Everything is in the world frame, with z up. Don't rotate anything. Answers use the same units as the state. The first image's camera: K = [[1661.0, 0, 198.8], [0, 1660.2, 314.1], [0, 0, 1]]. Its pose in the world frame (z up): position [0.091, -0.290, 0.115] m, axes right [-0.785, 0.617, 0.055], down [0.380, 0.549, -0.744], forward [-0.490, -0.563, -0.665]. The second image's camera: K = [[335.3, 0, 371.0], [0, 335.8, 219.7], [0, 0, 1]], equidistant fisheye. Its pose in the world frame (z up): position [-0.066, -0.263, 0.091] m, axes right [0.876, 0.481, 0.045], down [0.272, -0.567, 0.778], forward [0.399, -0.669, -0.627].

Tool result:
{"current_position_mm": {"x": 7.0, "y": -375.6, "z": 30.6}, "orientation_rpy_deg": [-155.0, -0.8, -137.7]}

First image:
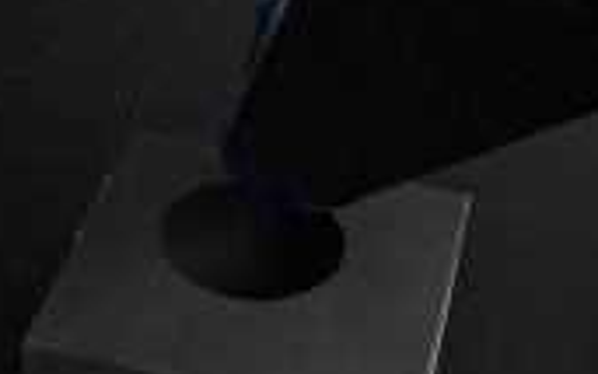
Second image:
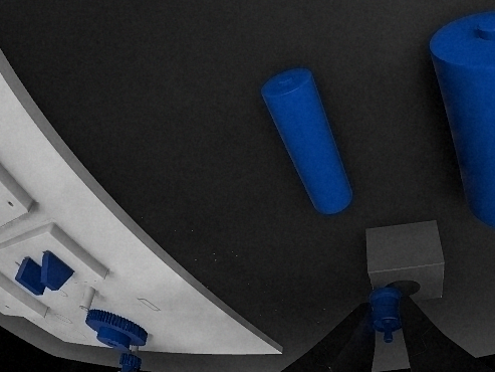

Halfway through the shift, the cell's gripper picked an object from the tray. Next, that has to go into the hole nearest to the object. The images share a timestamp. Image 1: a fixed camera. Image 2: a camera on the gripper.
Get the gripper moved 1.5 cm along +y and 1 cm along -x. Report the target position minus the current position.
{"x": -10.0, "y": 15.0, "z": 0.0}
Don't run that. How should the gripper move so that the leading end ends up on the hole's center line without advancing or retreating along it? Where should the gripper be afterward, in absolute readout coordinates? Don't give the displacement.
{"x": 14.2, "y": -372.8, "z": 30.6}
